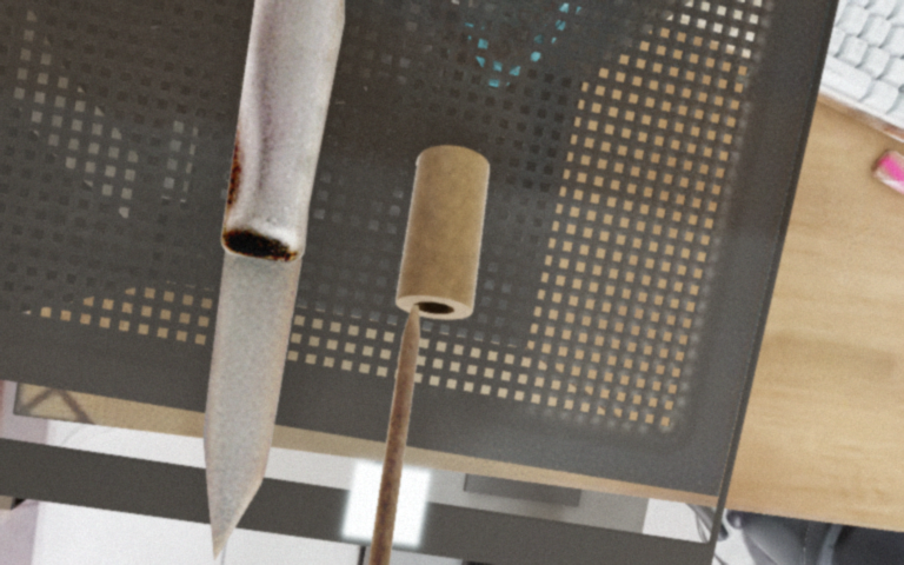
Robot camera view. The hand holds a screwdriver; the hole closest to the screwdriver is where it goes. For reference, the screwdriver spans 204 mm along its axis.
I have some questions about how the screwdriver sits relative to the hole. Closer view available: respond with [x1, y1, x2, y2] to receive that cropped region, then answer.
[340, 240, 490, 390]
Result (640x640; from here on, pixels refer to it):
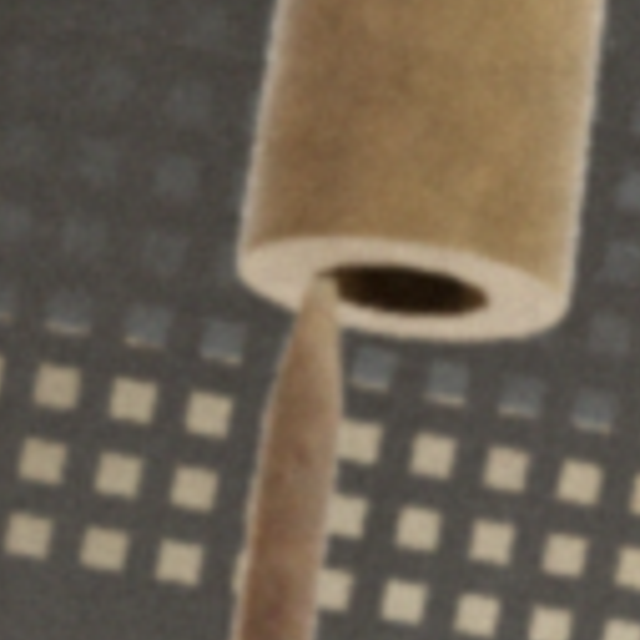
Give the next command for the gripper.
Tilt the screwdriver's back end 7° to the far side, pivoting on its leading end. Move the screwdriver 4.4 mm right and 6.6 mm to the far side. Then slide it straight in.
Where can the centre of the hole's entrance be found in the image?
[401, 291]
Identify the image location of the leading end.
[322, 282]
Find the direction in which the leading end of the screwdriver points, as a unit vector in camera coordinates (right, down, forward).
[0.11, -0.89, 0.44]
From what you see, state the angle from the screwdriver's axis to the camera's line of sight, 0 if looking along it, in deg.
66°
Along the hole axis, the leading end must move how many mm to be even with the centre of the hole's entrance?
2.1 mm
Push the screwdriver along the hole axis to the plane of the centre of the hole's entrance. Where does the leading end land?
[328, 245]
